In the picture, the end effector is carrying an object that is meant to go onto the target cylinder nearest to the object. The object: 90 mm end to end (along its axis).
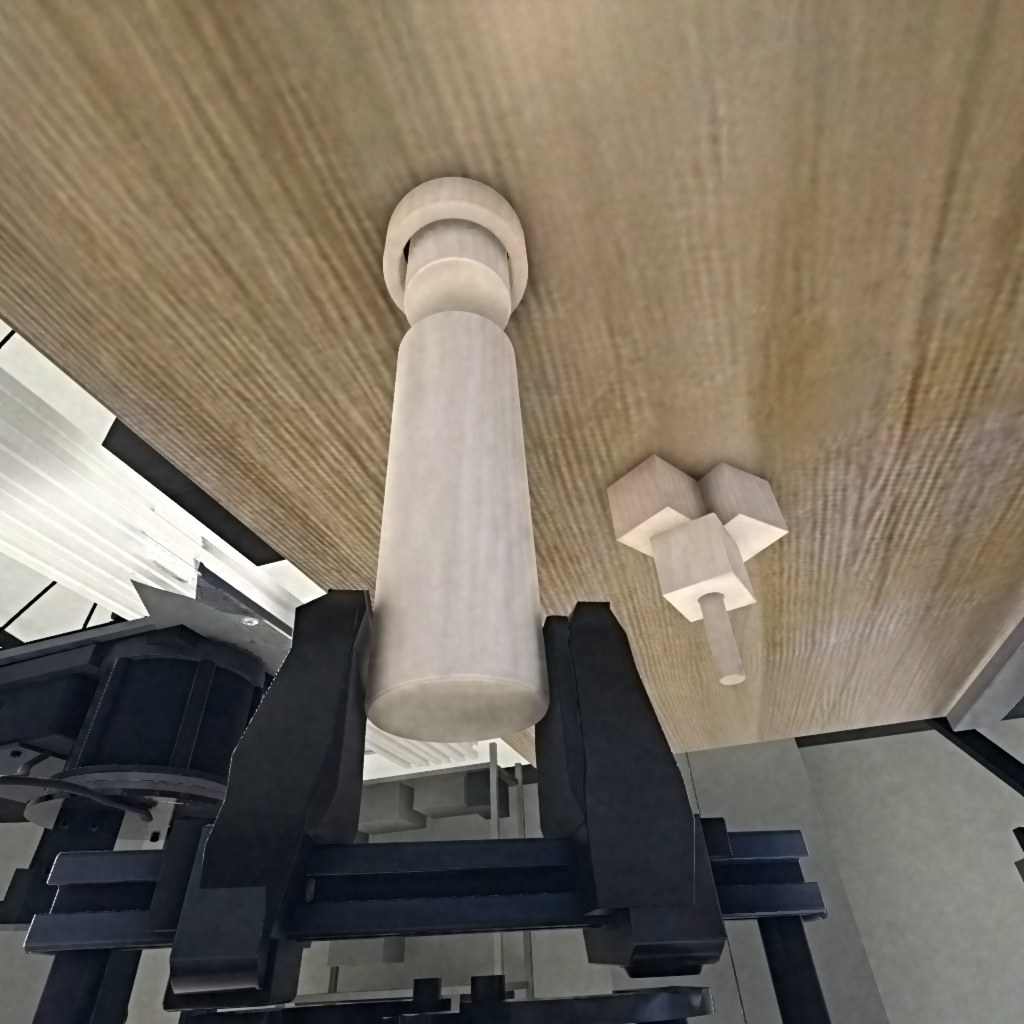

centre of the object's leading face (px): [457, 361]
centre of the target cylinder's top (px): [457, 309]
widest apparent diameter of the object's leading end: 117 px
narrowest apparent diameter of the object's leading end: 95 px
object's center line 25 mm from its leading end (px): [457, 430]
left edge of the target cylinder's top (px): [403, 306]
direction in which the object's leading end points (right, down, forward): [-0.06, -0.78, 0.62]
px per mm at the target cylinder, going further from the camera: 3.3
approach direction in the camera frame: [-0.05, -0.79, 0.61]
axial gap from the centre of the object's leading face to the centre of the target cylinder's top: 18.3 mm
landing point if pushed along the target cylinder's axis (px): [457, 319]
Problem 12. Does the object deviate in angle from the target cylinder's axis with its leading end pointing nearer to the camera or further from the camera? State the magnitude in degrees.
1° further
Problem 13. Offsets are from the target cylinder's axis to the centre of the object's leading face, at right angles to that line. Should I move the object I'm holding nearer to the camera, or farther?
I should move it nearer.
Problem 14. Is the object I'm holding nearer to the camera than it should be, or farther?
It's farther than it should be.
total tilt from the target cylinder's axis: 1°
